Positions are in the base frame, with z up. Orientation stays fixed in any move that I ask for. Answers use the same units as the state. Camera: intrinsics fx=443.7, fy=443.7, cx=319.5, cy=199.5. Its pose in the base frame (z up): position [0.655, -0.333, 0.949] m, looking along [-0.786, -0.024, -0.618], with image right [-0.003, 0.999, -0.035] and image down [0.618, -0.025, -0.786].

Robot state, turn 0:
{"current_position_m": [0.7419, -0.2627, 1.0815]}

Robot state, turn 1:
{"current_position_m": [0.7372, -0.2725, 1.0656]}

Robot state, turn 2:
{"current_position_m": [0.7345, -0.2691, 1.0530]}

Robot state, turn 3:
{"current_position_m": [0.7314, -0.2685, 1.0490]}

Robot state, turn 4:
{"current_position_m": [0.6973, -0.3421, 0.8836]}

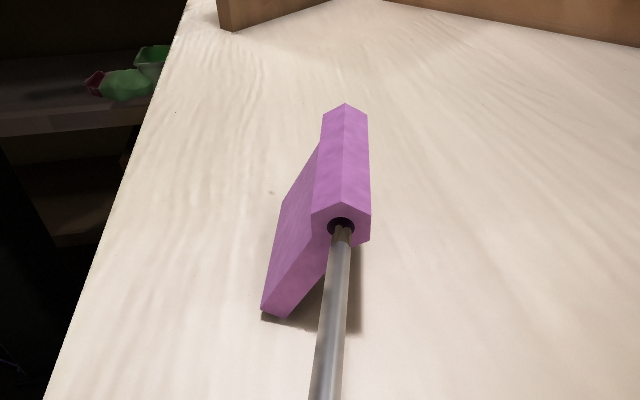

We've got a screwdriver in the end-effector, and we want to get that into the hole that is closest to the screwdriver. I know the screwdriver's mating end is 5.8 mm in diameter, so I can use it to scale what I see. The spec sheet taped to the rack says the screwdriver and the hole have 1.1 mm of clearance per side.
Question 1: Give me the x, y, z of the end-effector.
[0.6973, -0.3421, 0.8836]
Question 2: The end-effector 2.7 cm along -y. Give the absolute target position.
[0.6973, -0.3691, 0.8836]
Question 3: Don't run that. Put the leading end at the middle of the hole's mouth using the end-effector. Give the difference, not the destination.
[-0.0010, -0.0004, 0.0001]
